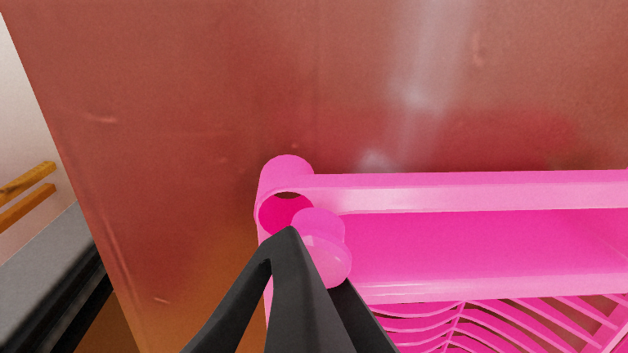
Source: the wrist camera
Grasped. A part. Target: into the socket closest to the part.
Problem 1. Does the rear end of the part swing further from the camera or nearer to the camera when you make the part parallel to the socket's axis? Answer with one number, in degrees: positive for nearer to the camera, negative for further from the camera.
11
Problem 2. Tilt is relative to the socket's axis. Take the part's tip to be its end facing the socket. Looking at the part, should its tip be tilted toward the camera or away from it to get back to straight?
away
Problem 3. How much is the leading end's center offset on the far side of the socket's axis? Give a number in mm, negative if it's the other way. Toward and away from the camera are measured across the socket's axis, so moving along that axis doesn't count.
2.9
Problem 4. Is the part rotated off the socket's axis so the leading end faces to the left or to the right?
Right
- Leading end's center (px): [318, 226]
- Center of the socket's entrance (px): [287, 215]
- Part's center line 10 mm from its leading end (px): [314, 246]
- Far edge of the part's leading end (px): [319, 243]
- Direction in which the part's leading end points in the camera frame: [0.18, -0.63, 0.76]
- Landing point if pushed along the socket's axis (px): [317, 219]
